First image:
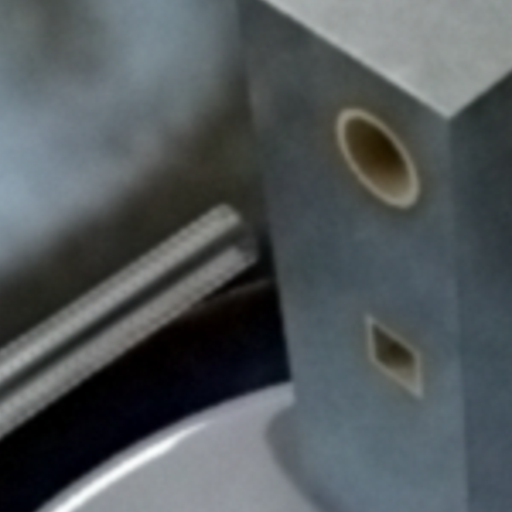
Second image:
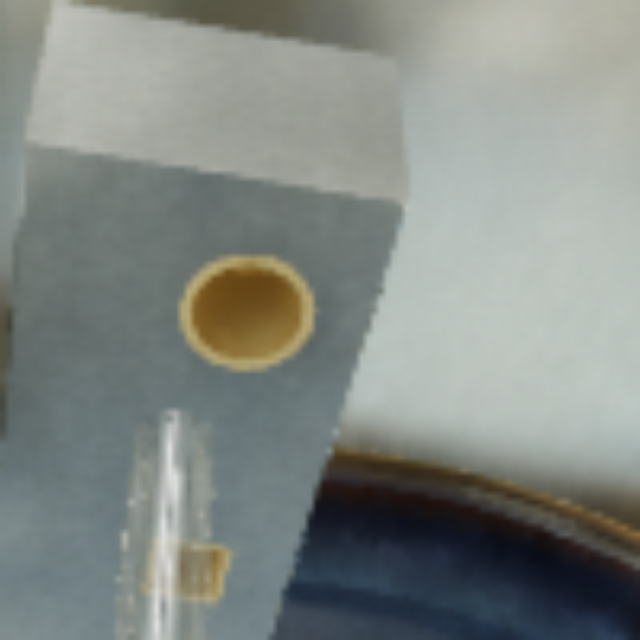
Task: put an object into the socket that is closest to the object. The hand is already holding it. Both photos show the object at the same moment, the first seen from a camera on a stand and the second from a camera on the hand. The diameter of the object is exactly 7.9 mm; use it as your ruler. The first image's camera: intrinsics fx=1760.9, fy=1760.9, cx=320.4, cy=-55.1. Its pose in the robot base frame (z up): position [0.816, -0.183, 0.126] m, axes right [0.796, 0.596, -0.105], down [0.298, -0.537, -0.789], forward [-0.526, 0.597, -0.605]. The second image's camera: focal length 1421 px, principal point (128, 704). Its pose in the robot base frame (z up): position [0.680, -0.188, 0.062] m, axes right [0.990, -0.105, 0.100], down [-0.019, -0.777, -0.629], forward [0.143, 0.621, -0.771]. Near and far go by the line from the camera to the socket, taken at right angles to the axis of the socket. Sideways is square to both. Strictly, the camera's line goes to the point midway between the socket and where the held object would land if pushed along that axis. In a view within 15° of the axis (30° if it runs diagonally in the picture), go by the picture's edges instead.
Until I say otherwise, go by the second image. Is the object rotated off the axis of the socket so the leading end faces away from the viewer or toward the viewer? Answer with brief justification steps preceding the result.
Leading end at (174, 442)
20 mm back along its center line: (165, 575)
If it were straight, that would be at (164, 585)
The difference has a component of 9.9 px toward the viewer
At about 7.79 px/mm, that's 9.9 / 7.79 = 1.3 mm
Its back end leans asin(1.3 / 20) = 4° that way, so its leading end points away from the viewer
So: away
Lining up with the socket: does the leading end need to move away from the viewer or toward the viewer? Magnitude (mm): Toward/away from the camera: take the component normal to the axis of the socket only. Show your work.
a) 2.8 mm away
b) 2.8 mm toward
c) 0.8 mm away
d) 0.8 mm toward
The second image: leading end at (174, 442), socket at (247, 314)
The first image: leading end at (237, 232), socket at (376, 158)
Let g be the gap along the axis, d the offset away from the second image's camera, and s the offset to the right in the second image
s ≈ -6.8 mm
In the second image it looks 12.3 mm out along the axis: 0.57 g + 0.82 d + 0.03 s = 12.3
In the first image it looks 19.0 mm out along the axis: 0.89 g + 0.33 d - 0.32 s = 19.0
Solving: g = 17.9 mm, d = 2.8 mm
So: b
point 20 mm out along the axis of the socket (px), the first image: (257, 249)
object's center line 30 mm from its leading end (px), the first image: (36, 368)
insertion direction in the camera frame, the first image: [0.72, -0.48, 0.50]
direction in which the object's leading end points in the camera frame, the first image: [0.73, -0.43, 0.53]
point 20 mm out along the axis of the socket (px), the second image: (244, 436)
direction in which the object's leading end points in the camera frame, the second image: [0.07, -0.73, 0.68]
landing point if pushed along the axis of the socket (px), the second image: (182, 333)
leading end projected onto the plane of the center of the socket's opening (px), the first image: (343, 154)
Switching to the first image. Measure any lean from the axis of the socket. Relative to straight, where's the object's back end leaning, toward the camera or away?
It's leaning toward the camera.
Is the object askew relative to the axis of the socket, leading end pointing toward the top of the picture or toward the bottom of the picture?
down
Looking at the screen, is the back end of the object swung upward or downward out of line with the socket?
upward
